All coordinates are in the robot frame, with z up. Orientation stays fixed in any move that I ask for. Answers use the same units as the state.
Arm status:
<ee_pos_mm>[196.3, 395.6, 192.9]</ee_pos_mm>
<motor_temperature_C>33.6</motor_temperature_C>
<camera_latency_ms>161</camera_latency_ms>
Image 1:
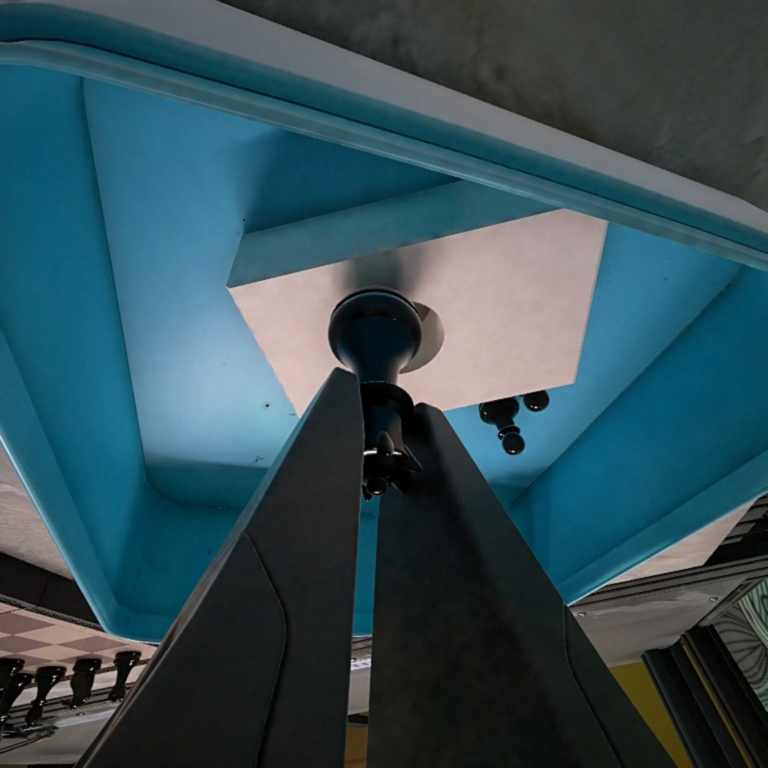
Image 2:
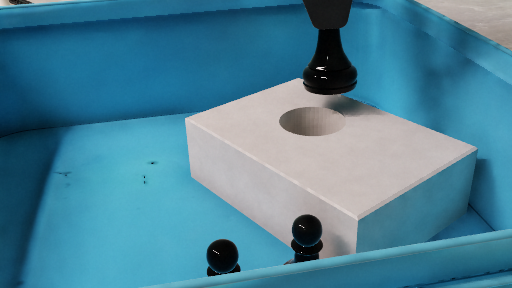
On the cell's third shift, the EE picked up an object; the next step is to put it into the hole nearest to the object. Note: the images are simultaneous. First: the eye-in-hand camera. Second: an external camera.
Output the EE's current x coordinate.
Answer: 196.3

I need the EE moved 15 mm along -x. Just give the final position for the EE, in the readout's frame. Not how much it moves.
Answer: [181.3, 395.6, 192.9]
